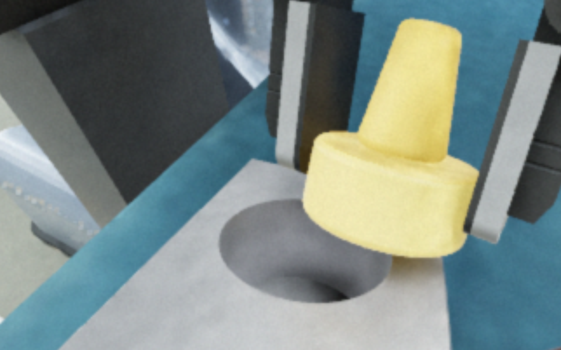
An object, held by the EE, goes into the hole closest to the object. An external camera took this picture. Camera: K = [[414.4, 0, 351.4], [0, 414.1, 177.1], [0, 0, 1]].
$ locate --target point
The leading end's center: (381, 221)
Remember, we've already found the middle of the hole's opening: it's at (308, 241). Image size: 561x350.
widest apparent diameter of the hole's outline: 174 px
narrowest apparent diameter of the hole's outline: 102 px
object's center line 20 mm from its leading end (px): (402, 139)
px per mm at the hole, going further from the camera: 2.5
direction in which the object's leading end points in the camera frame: [-0.22, 0.94, 0.25]
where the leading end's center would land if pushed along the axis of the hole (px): (376, 241)
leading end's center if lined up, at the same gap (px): (311, 219)

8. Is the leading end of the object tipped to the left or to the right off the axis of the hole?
left

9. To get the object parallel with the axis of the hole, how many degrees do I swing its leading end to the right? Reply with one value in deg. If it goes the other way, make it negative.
1.6

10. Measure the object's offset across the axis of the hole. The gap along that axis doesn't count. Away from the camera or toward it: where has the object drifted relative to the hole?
Away from it

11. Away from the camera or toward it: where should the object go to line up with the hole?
Toward it

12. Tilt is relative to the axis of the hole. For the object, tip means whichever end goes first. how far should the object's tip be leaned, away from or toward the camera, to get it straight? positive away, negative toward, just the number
+10.5°

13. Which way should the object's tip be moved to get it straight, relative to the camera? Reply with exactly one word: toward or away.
away
